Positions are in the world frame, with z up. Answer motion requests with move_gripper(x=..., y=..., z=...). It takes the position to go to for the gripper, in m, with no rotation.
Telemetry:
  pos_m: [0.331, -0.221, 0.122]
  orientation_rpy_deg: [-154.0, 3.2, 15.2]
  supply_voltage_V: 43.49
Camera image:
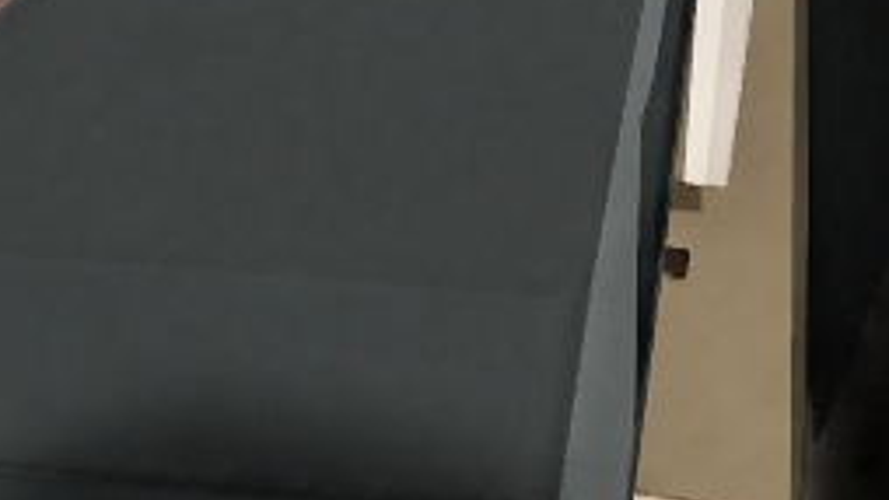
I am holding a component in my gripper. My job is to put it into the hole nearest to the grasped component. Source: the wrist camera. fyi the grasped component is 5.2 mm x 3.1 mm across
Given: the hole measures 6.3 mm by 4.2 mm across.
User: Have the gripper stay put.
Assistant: move_gripper(x=0.331, y=-0.221, z=0.122)
